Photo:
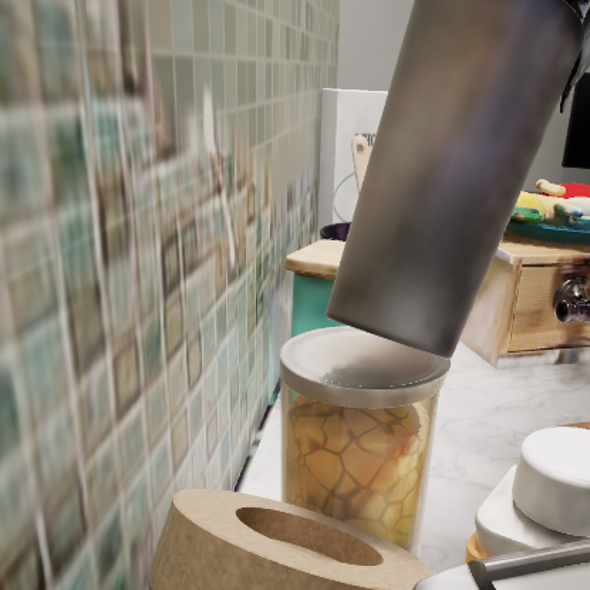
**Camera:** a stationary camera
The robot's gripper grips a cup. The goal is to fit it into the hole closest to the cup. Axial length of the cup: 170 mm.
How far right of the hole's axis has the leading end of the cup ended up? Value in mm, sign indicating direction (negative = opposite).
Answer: 5.6
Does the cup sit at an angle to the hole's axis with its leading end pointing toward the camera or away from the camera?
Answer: Away
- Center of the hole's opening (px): (310, 534)
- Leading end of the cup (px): (387, 339)
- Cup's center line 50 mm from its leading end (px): (418, 247)
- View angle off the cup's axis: 90°
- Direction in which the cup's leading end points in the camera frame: [-0.32, 0.94, 0.08]
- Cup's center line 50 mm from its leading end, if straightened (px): (417, 248)
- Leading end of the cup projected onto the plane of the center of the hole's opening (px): (324, 527)
